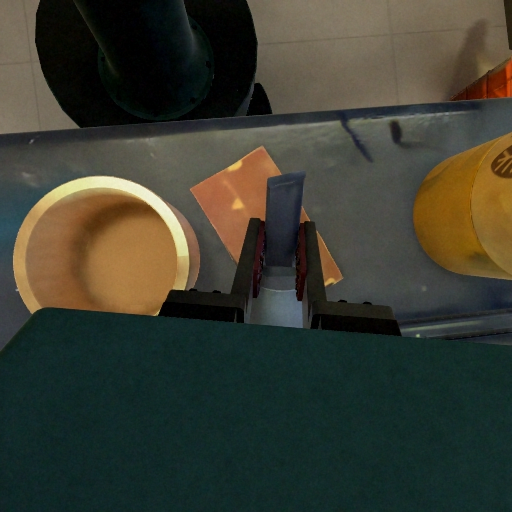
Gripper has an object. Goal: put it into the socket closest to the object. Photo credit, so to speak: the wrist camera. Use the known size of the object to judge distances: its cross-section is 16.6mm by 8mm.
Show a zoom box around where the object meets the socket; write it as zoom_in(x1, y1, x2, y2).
zoom_in(200, 140, 350, 290)
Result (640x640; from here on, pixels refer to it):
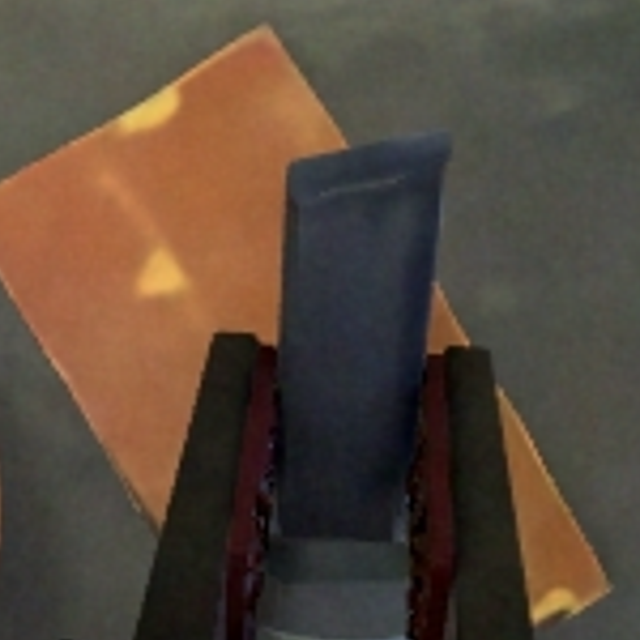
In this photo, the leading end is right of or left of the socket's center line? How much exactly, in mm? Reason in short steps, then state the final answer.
Leading end at [336, 528], socket at [338, 562]
Gap along the axis ≈ 3.1 mm
Pushed straight in, it lands at [335, 549]
Its miss has a component of 4.5 px left
Scale that way ≈ 8.05 px/mm
Offset = 4.5 / 8.05 = 0.6 mm
=> Left, 0.6 mm
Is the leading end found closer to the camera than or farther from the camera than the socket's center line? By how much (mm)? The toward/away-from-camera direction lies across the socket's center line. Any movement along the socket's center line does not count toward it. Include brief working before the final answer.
Leading end at [336, 528], socket at [338, 562]
Gap along the axis ≈ 3.1 mm
Pushed straight in, it lands at [335, 549]
Its miss has a component of 12.7 px farther from the camera
Scale that way ≈ 4.13 px/mm
Offset = 12.7 / 4.13 = 3.1 mm
=> Farther, 3.1 mm
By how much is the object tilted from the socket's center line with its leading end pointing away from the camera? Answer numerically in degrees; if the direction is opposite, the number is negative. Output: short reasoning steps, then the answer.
If it were straight, the object would be seen about 60° from end-on
It's seen about 50° from end-on
Its rear end leans 60 - 50 = 10° closer to the camera, so its leading end points farther from the camera
=> 10
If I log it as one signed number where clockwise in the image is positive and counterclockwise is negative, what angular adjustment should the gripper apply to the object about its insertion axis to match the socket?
-8°
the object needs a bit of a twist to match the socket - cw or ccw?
ccw
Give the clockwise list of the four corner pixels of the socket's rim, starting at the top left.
[263, 543], [404, 542], [416, 581], [269, 583]
